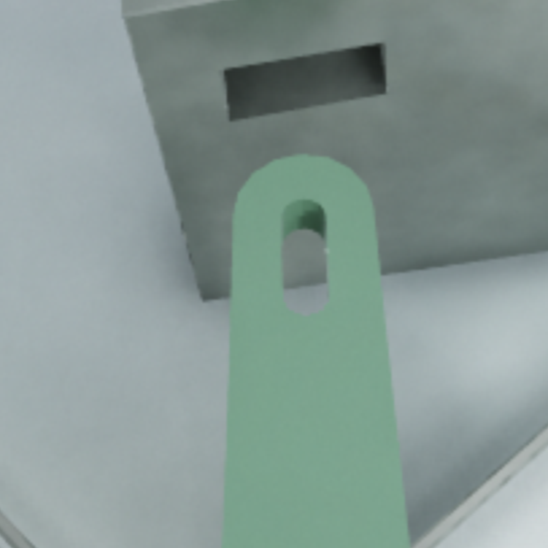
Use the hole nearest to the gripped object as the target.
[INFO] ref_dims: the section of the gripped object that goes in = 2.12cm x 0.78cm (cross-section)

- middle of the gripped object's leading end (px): [301, 170]
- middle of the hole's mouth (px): [304, 82]
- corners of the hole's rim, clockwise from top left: [219, 70], [386, 41], [386, 95], [228, 121]
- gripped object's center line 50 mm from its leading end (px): [311, 464]
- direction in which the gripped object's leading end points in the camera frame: [0.01, -0.94, 0.33]
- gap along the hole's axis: 15.1 mm
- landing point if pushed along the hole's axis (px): [292, 91]
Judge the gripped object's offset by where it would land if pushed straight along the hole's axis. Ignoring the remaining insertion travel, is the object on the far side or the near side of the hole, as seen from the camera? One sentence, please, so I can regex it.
It is on the far side.
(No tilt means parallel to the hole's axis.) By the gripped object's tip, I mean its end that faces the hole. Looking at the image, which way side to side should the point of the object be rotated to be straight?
Left
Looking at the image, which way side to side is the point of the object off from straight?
Right
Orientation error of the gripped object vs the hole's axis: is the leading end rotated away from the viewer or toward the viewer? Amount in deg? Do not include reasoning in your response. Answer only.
away, 1°
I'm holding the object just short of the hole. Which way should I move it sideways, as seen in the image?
Right.
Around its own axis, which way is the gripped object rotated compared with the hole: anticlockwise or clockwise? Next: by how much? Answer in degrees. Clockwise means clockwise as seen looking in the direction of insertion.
clockwise, 4°
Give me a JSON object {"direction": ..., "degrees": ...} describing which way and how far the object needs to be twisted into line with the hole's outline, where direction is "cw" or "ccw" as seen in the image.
{"direction": "ccw", "degrees": 4}
